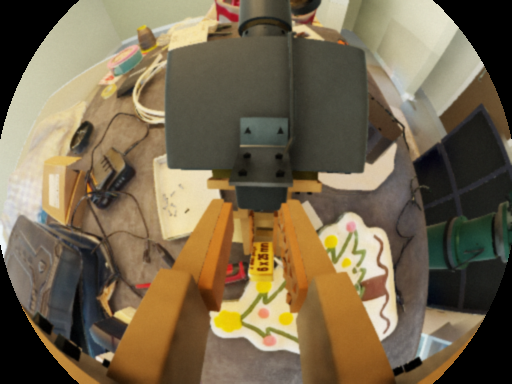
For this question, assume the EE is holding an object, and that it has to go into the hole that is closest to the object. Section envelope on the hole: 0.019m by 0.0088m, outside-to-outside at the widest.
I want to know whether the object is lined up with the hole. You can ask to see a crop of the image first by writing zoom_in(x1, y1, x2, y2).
zoom_in(210, 200, 310, 300)
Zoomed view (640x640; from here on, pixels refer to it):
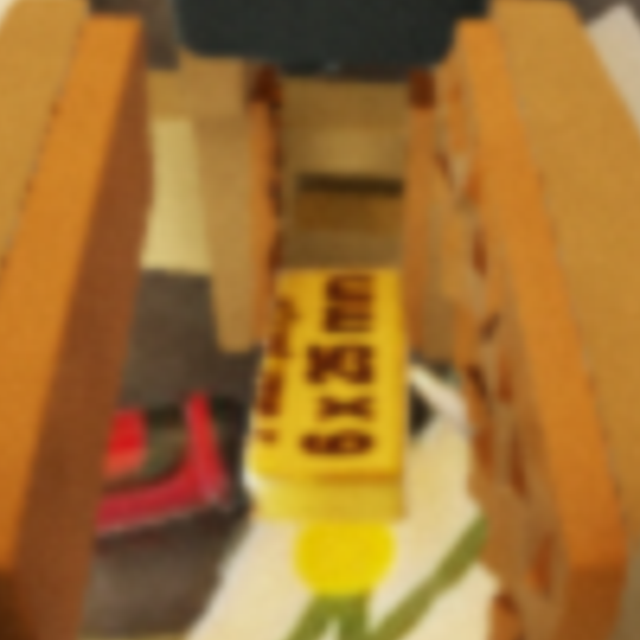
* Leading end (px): (343, 286)
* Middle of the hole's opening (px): (363, 204)
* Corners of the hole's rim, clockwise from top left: (293, 171), (437, 178), (431, 236), (291, 228)
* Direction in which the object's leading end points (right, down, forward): [0.09, -0.29, 0.95]
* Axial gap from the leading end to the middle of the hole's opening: 3 mm
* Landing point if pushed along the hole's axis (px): (343, 274)
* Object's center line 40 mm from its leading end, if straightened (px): (327, 483)
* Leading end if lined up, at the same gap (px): (362, 215)
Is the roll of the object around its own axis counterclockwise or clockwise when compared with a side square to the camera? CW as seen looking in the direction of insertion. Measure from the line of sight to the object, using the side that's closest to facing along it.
Counterclockwise
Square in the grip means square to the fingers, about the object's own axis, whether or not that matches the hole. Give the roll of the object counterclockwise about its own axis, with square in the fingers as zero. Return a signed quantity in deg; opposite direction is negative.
3.8
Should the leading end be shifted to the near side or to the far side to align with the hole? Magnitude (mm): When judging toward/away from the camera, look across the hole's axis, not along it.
Near side, 11 mm
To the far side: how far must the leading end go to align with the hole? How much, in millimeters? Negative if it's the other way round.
-11
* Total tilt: 1.5°
